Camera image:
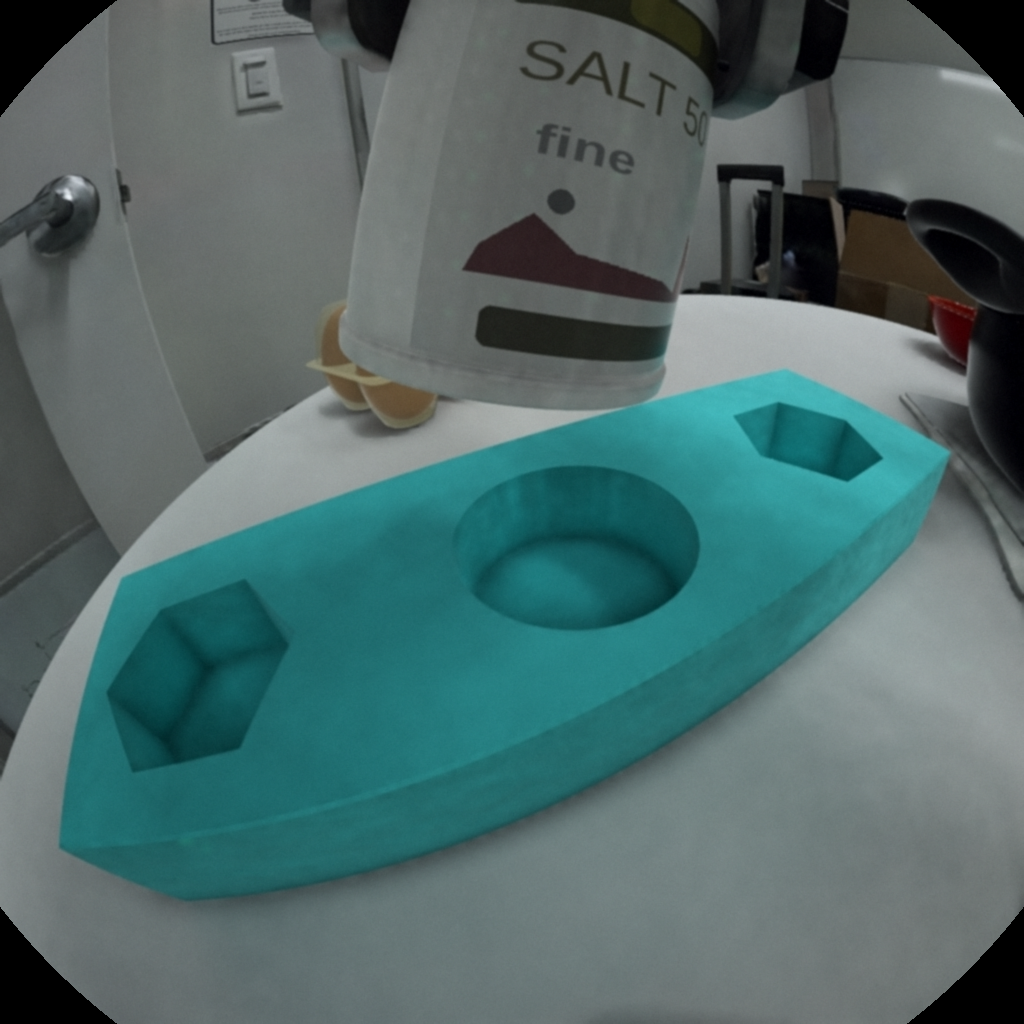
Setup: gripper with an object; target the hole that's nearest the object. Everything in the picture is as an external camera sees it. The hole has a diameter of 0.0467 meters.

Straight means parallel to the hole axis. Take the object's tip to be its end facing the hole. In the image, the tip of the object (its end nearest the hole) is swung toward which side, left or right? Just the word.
left
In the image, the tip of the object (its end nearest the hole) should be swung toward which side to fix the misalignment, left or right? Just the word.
right
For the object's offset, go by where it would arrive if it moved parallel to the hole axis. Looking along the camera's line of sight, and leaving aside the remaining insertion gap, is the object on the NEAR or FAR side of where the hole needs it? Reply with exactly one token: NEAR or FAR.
NEAR
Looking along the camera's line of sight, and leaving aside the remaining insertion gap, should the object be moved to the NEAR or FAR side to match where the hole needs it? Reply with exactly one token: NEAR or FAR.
FAR
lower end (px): (502, 343)
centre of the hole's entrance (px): (575, 530)
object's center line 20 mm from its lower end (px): (525, 204)
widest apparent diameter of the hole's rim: 248 px
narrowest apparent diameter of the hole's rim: 164 px
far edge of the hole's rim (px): (565, 465)
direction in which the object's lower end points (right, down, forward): [-0.15, 0.79, 0.59]
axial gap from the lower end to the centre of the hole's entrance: 36.4 mm
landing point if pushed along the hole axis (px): (526, 542)
